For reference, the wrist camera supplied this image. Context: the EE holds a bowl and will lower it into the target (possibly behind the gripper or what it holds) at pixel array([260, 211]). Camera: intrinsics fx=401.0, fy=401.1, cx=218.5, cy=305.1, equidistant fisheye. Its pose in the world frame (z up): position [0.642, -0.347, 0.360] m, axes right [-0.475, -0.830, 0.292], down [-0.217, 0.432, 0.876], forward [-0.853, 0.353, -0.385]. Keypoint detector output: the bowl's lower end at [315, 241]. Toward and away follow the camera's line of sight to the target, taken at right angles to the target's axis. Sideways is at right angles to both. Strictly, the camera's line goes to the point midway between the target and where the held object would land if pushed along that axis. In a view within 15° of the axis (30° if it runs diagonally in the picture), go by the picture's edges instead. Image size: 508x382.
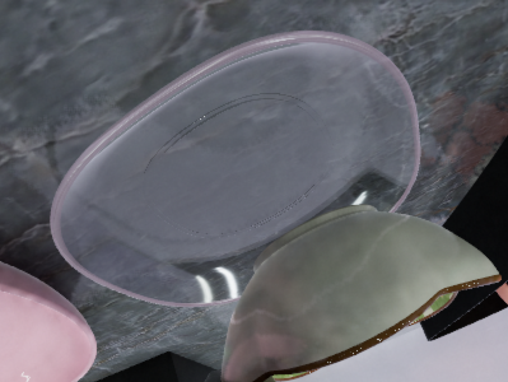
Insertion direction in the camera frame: [-0.29, -0.88, 0.39]
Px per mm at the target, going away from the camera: 1.4
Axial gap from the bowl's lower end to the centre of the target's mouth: 21 mm
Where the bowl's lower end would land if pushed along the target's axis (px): [294, 198]
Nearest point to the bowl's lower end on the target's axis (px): [279, 255]

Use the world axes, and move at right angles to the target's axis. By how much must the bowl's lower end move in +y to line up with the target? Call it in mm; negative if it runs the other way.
14

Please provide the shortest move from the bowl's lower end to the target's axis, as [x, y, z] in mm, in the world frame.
[3.5, 13.8, 0.0]

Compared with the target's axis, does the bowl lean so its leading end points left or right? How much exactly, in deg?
Left, 2°

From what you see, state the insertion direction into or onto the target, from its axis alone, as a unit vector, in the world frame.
[0.00, 0.00, -1.00]

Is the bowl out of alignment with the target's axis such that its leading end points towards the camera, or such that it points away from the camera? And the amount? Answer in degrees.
Towards, 9°

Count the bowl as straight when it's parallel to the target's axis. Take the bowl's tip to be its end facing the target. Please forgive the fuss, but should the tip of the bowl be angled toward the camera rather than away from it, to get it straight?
No

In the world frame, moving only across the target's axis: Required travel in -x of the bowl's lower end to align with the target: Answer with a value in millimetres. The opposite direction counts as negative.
-4
